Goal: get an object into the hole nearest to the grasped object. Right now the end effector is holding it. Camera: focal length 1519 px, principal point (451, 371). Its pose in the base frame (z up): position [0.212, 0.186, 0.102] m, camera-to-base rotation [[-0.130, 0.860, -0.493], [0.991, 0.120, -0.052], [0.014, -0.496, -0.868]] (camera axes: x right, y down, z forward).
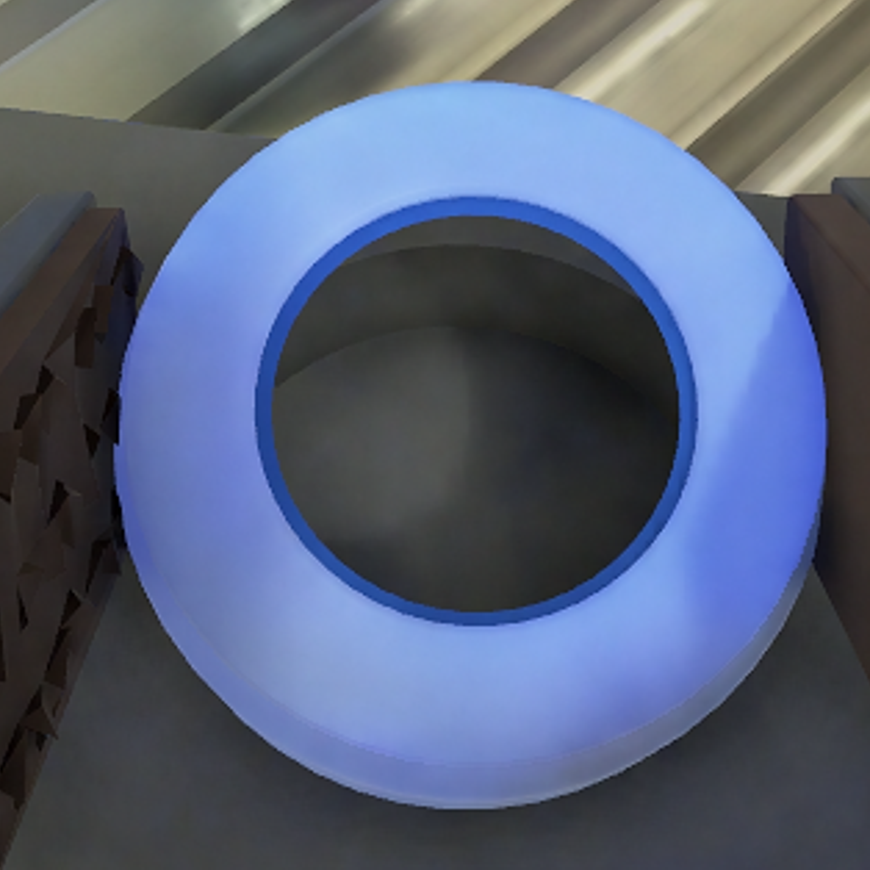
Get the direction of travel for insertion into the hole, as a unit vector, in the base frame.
[0.00, 0.00, -1.00]
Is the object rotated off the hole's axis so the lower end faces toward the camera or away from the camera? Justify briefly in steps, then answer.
If it were straight, the object would be seen about 26° from end-on
It's seen about 11° from end-on
Its top leans 26 - 11 = 15° toward the camera, so its lower end points away from the camera
=> Away
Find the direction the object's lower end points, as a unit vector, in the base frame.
[-0.25, -0.04, -0.97]
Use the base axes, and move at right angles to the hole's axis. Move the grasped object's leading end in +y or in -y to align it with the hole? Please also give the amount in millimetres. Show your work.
Move right ≈ -0.3 mm, along [-0.08, 1.00, 0.00]
Move away from the camera ≈ 2.7 mm, along [-1.00, -0.08, 0.00]
y: -0.3 × 1.0 + 2.7 × -0.08 = -0.5 mm
=> -y, 0.5 mm
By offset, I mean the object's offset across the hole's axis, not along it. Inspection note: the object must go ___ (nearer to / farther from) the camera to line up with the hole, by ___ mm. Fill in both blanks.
Farther from, 2.7 mm
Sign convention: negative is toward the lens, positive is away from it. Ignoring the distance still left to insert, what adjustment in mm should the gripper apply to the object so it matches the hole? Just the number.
2.7
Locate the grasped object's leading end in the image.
(466, 475)
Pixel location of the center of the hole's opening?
(460, 493)
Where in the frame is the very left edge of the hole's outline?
(160, 478)
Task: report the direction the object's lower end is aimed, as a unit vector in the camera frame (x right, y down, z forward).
[-0.02, 0.26, 0.97]
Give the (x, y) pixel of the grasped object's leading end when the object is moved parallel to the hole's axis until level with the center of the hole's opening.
(463, 527)
